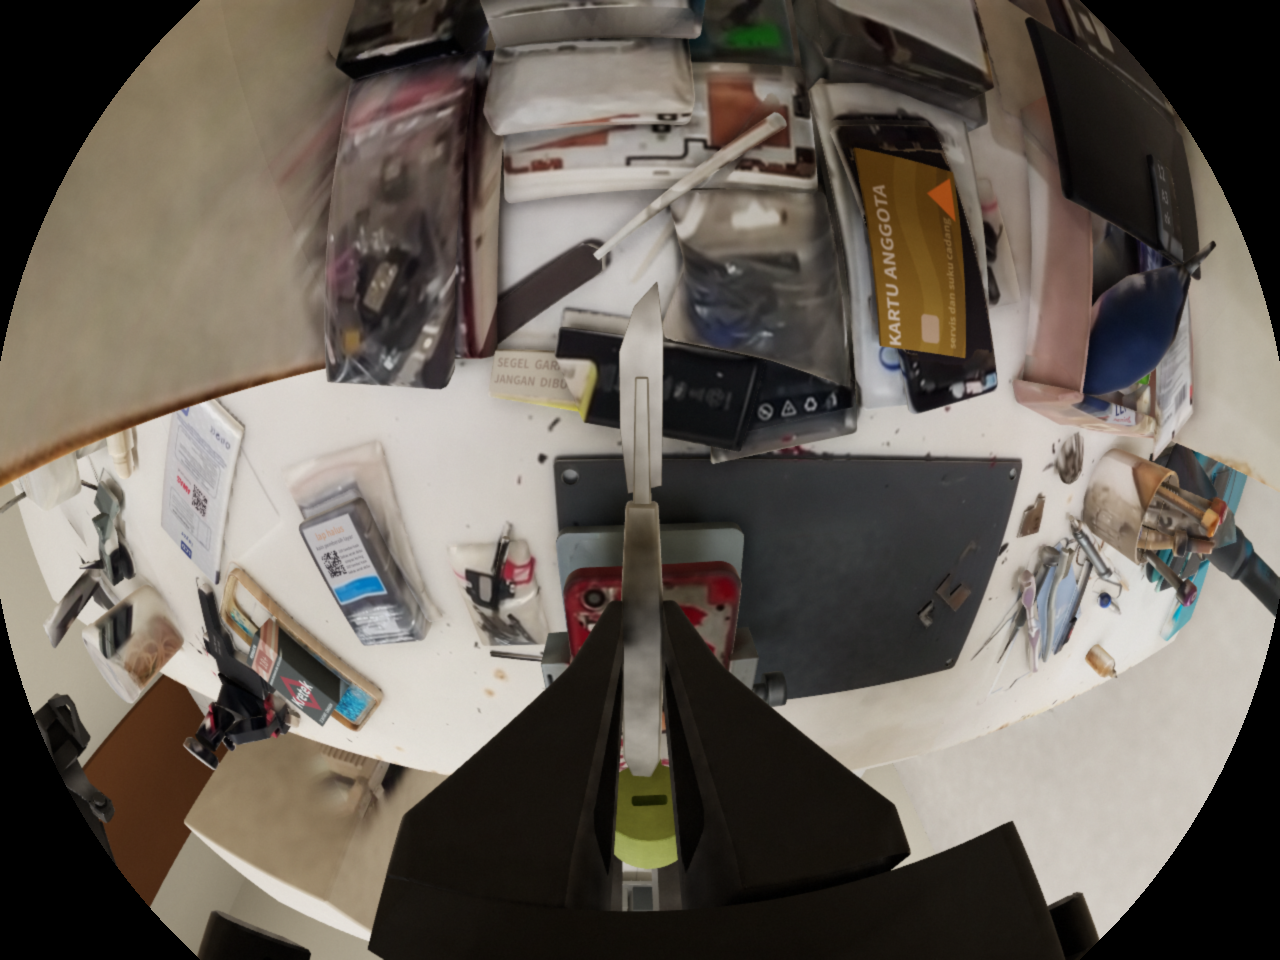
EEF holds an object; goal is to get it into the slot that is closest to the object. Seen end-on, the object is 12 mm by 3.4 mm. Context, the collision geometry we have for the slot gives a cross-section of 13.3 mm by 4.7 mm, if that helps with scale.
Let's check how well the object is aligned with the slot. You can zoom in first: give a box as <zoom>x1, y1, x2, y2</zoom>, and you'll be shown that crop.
<zoom>570, 710, 700, 840</zoom>
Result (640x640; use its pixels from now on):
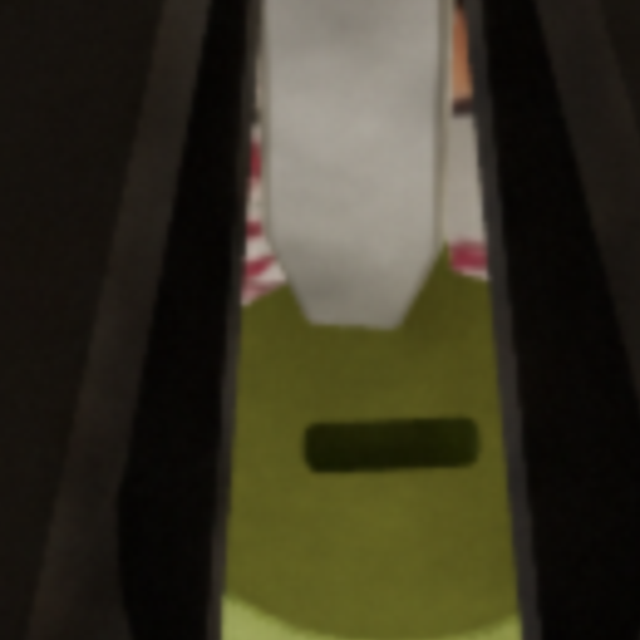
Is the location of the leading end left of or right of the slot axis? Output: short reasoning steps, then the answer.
Leading end at [354, 313], slot at [391, 445]
Gap along the axis ≈ 19.9 mm
Pushed straight in, it lands at [356, 444]
Its miss has a component of 35.2 px left
Scale that way ≈ 13.33 px/mm
Offset = 35.2 / 13.33 = 2.6 mm
Answer: Left
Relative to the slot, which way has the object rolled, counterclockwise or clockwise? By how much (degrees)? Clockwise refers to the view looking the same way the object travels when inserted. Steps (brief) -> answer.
Across its leading end, its midline runs from [302, 309] to [407, 316]
Matched to the slot, that would run from [302, 314] to [407, 310]
So it's rolled about 7° clockwise
Answer: Clockwise, 7°
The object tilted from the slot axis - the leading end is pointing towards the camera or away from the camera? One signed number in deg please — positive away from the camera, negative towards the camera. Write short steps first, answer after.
If it were straight, the object would be seen about 33° from end-on
It's seen about 33° from end-on
Its back end leans 33 - 33 = 0°
Answer: 0
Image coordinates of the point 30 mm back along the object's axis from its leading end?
[353, 51]
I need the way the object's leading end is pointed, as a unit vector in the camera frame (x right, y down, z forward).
[0.00, 0.94, 0.33]
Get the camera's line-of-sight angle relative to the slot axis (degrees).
29°
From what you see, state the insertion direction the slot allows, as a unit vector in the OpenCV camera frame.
[0.01, 0.94, 0.34]
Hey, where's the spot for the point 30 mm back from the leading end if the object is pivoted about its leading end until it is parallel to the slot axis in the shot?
[351, 56]
